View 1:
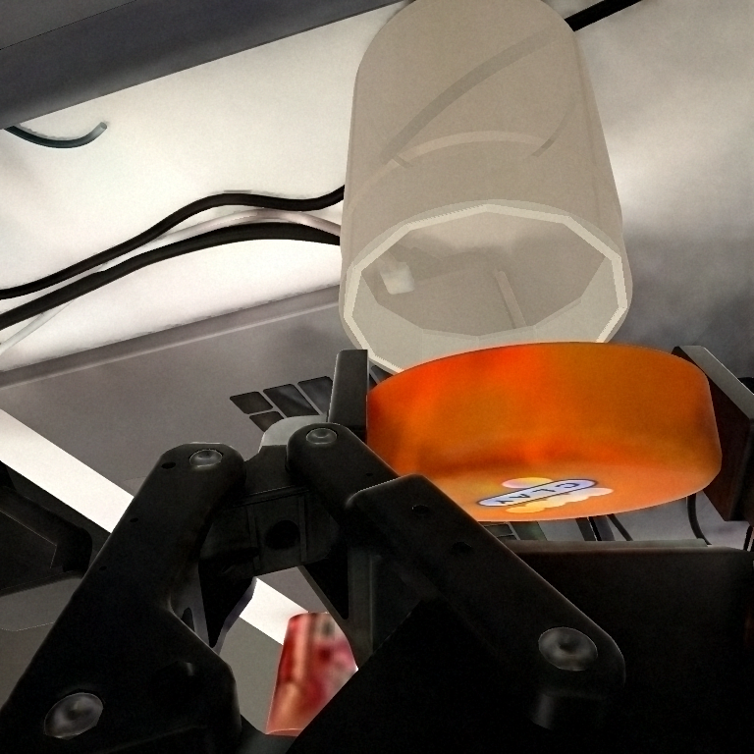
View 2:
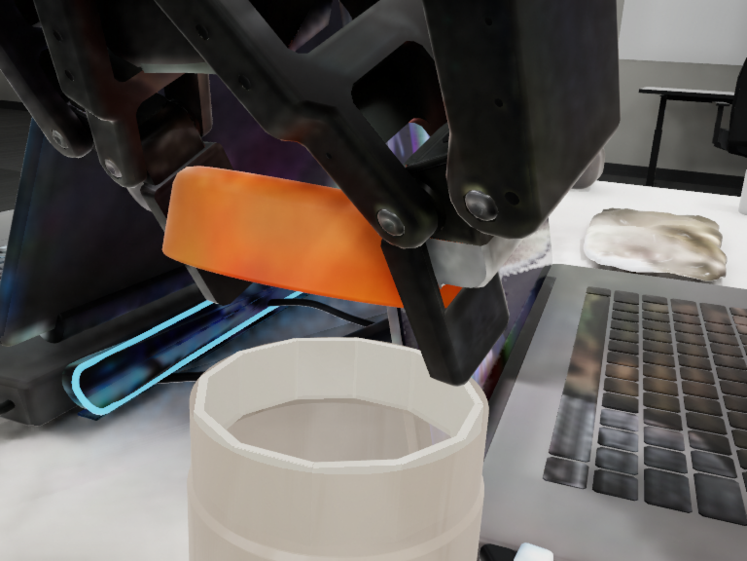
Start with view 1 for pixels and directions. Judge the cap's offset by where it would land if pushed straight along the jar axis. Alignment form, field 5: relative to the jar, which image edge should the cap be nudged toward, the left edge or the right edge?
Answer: Left edge
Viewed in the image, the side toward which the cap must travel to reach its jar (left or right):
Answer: Left
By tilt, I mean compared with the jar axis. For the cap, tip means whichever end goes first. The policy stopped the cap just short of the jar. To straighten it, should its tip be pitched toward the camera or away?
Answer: Its tip should be pitched away from the camera.
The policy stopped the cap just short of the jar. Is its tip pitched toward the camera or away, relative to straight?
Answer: Its tip is pitched toward the camera.
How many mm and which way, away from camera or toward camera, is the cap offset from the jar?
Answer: 4.3 mm away from the camera.
